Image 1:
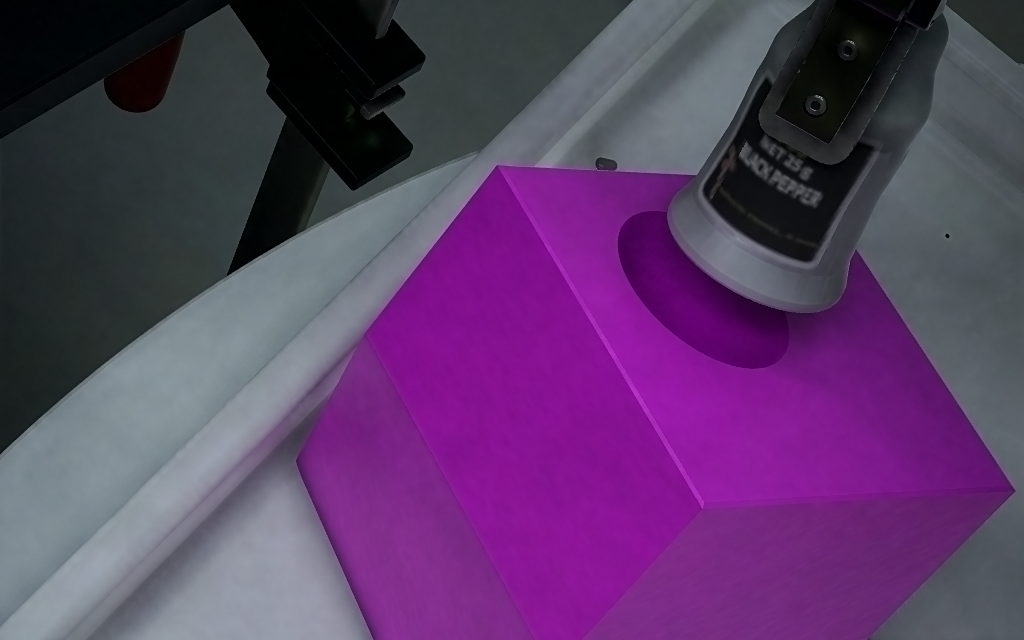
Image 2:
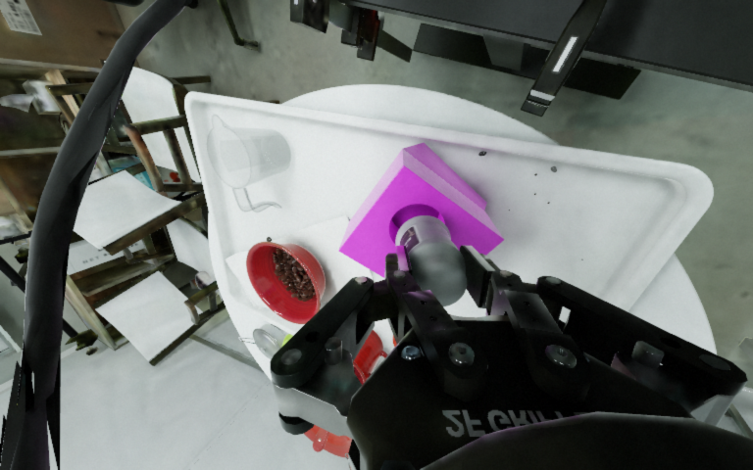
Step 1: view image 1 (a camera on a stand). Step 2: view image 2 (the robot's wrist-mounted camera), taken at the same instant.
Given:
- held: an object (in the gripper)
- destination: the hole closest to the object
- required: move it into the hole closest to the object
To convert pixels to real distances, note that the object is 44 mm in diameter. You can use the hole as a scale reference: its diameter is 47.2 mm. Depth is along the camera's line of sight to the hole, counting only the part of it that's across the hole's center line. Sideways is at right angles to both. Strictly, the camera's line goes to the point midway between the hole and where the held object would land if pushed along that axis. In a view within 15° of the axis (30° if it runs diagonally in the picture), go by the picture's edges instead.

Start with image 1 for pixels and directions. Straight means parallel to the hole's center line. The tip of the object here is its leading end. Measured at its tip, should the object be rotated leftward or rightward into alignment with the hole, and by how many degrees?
Leftward, 11°
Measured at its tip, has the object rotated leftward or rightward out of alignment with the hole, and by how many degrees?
Rightward, 11°
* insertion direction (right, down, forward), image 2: [0.08, -0.51, 0.86]
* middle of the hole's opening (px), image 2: [416, 229]
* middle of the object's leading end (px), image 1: [753, 254]
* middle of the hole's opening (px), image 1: [704, 288]
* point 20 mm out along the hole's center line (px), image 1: [754, 230]
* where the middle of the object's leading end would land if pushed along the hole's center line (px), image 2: [421, 233]
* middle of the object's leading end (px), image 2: [422, 241]
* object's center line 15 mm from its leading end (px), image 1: [782, 201]
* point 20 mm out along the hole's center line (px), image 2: [418, 242]
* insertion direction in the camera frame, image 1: [-0.53, 0.65, 0.55]
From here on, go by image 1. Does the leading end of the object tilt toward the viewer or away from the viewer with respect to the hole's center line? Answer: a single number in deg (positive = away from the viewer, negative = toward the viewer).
-3
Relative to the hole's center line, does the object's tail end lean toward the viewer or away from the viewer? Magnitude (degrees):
3° away
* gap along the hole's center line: 13 mm
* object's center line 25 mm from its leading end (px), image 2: [427, 253]
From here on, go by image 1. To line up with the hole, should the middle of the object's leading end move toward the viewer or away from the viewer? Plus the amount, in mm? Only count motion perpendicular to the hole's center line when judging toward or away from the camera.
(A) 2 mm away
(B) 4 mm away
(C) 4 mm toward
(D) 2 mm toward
C
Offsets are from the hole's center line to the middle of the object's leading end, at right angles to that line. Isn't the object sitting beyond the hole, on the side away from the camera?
Yes
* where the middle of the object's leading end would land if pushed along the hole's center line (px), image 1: [721, 290]
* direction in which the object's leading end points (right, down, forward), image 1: [-0.40, 0.77, 0.49]
